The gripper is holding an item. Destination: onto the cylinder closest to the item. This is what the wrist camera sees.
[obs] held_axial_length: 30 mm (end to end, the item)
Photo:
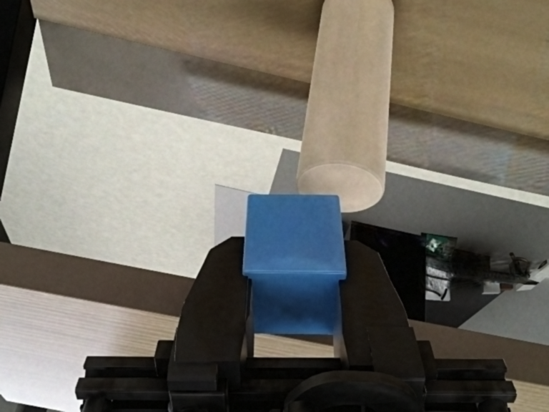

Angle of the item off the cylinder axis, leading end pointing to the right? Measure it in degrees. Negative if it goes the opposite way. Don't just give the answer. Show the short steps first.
Leading end at (292, 227)
20 mm back along its center line: (293, 277)
If it were straight, that would be at (283, 285)
The difference has a component of 8.7 px to the right
At about 3.46 px/mm, that's 8.7 / 3.46 = 2.5 mm
Its rear end leans asin(2.5 / 20) = 7° that way, so its leading end points to the left
=> -7

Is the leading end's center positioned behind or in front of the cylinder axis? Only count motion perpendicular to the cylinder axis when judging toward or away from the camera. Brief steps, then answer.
Leading end at (292, 227), cylinder at (339, 189)
Gap along the axis ≈ 20.1 mm
Pushed straight on, it lands at (300, 174)
Its miss has a component of 10.2 px toward the viewer
Scale that way ≈ 1.74 px/mm
Offset = 10.2 / 1.74 = 5.9 mm
=> In front

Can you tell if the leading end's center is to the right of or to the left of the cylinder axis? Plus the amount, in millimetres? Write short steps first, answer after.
Leading end at (292, 227), cylinder at (339, 189)
Gap along the axis ≈ 20.1 mm
Pushed straight on, it lands at (300, 174)
Its miss has a component of 40.8 px to the left
Scale that way ≈ 3.02 px/mm
Offset = 40.8 / 3.02 = 13.5 mm
=> Left, 13.5 mm

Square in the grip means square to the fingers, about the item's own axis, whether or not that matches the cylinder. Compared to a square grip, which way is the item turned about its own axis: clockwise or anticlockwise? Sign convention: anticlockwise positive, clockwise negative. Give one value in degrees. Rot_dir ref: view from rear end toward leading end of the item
0

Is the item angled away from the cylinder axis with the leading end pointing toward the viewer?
No
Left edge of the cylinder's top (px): (295, 184)
